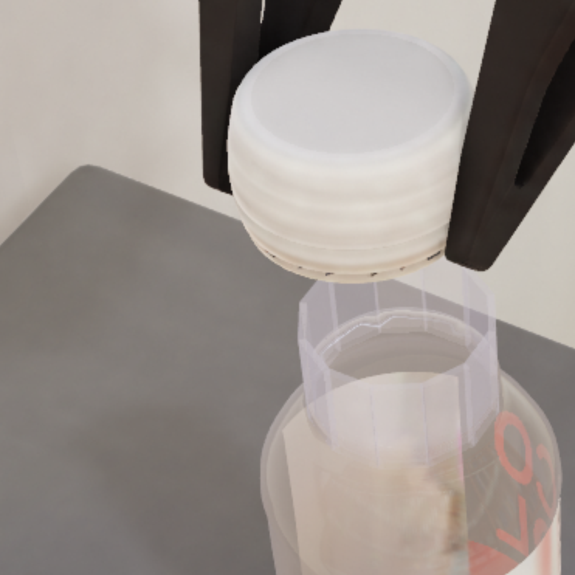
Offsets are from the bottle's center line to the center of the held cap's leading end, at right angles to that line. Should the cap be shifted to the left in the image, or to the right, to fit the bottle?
It should be shifted to the right.
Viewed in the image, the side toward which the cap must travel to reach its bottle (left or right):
Right
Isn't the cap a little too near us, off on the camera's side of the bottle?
Yes
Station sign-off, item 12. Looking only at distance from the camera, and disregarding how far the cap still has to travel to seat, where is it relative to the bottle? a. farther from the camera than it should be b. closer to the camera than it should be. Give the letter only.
b
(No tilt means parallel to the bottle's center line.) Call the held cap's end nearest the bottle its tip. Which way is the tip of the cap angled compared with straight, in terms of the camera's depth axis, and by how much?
Toward the camera, 4.5°
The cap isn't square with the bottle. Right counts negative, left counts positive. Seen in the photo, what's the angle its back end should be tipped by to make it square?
2.0°
